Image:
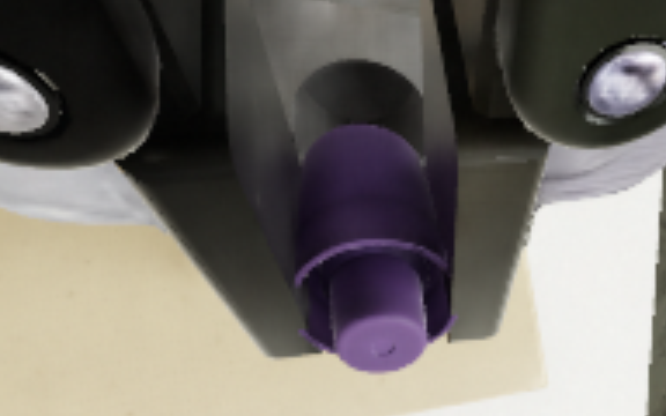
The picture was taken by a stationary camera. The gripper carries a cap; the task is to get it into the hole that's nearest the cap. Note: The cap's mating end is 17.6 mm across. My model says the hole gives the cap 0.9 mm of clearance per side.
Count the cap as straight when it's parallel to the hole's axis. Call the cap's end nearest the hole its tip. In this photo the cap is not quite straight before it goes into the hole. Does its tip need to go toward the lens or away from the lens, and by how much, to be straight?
Toward the lens, 4.7°
